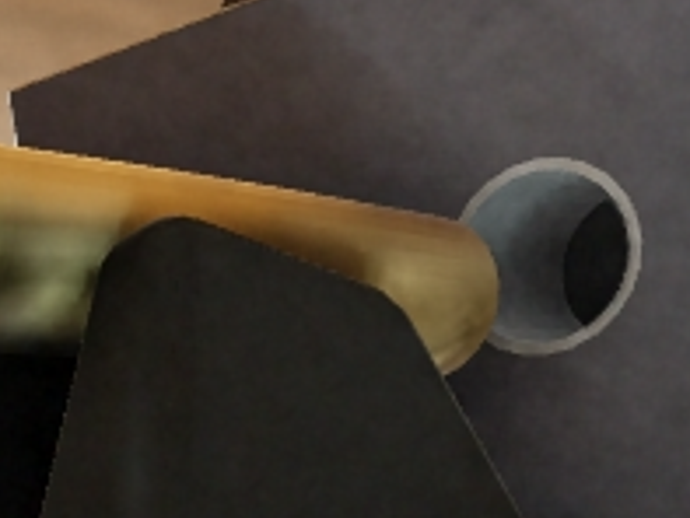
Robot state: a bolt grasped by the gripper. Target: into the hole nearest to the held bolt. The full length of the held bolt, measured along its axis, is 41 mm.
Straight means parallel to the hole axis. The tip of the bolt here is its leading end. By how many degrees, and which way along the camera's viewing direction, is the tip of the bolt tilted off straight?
4.4° toward the camera
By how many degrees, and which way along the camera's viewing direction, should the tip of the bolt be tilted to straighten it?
4.4° away from the camera
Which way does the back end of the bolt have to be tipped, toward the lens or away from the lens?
Toward the lens
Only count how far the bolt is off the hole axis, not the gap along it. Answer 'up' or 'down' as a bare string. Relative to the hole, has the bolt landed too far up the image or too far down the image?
down
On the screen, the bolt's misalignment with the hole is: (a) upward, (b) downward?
(b) downward
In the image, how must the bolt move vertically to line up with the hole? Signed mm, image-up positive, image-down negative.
+2.6 mm
